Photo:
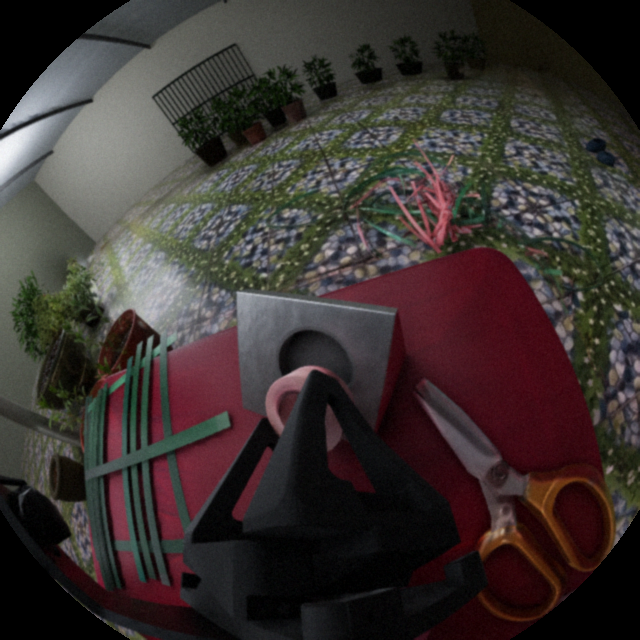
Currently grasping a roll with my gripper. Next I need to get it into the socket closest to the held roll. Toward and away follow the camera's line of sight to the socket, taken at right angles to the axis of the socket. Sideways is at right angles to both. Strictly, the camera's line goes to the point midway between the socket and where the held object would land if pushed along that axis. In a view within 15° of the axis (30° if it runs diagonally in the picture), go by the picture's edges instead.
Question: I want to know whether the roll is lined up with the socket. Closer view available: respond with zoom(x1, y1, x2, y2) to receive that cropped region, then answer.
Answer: zoom(260, 270, 470, 480)
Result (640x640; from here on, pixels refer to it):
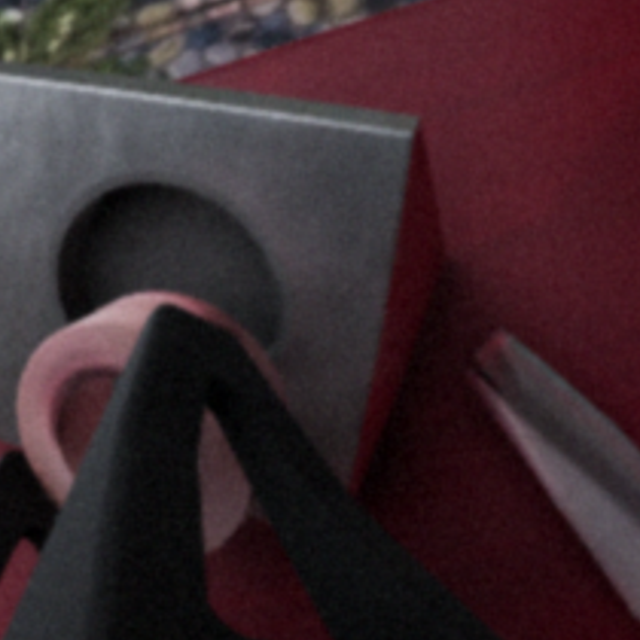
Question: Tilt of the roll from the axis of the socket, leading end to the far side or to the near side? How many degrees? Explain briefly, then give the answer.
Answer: If it were straight, the roll would be seen about 39° from end-on
It's seen about 37° from end-on
Its tail end leans 39 - 37 = 2° to the near side, so its leading end points to the far side
=> Far side, 2 deg
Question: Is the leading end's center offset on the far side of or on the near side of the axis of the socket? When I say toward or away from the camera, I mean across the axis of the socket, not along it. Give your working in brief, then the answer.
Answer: Leading end at [175, 407], socket at [162, 298]
Gap along the axis ≈ 13.5 mm
Pushed straight in, it lands at [200, 372]
Its miss has a component of 34.1 px to the far side
Scale that way ≈ 4.26 px/mm
Offset = 34.1 / 4.26 = 8.0 mm
=> Far side
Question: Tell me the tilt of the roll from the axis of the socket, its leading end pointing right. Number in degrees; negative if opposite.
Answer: 8
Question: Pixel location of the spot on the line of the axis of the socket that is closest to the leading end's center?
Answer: [133, 329]
